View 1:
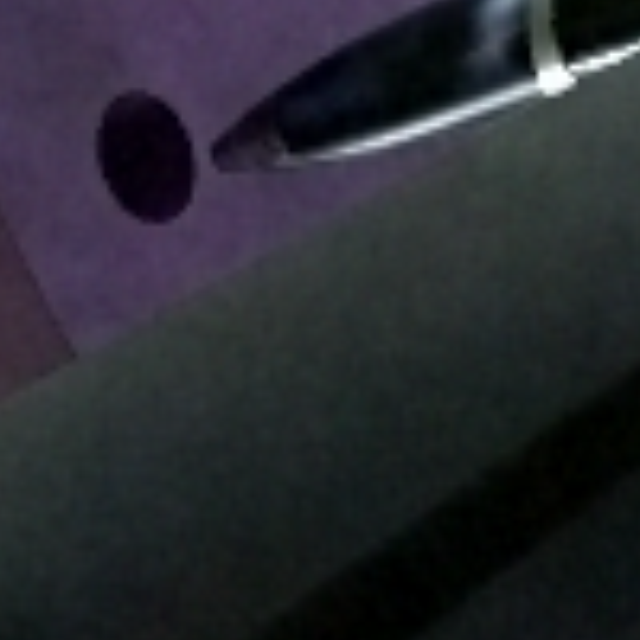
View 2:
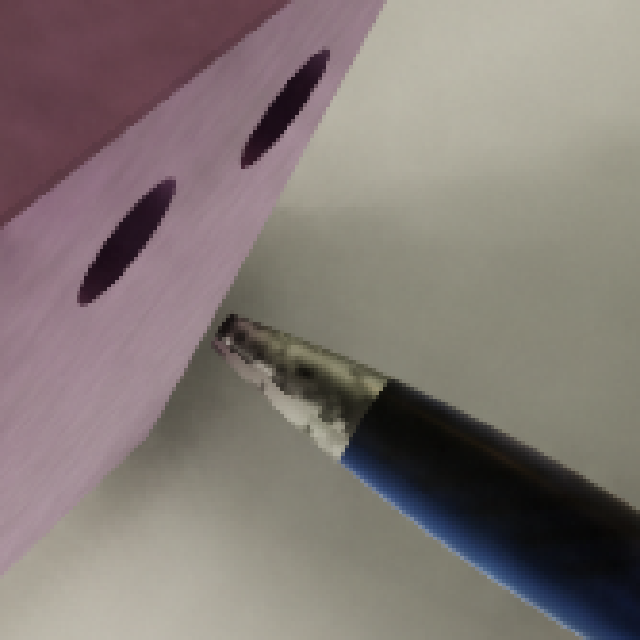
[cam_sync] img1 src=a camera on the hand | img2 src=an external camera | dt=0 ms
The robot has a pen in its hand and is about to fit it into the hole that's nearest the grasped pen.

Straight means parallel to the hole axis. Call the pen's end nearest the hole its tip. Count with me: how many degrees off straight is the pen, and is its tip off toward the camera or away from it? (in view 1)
5.6 degrees, away from the camera.

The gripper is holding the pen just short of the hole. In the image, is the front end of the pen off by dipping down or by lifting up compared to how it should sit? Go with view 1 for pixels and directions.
down

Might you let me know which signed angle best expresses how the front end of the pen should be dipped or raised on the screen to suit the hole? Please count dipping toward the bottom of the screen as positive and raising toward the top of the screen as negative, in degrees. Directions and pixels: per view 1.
-3.2°

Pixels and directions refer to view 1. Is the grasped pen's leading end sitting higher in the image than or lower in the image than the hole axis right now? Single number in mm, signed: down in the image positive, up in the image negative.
2.0
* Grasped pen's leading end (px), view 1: [222, 155]
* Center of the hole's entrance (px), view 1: [147, 157]
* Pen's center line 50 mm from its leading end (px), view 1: [569, 17]
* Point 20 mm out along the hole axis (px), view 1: [276, 117]
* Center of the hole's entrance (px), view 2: [127, 242]
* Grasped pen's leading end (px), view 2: [221, 330]
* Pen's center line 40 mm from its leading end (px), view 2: [625, 583]
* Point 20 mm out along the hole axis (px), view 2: [308, 387]
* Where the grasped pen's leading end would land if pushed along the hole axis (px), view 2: [117, 247]
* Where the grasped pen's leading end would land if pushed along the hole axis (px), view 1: [151, 176]

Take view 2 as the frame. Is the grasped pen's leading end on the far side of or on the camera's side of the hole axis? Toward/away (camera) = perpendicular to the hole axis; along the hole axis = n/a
Camera's side
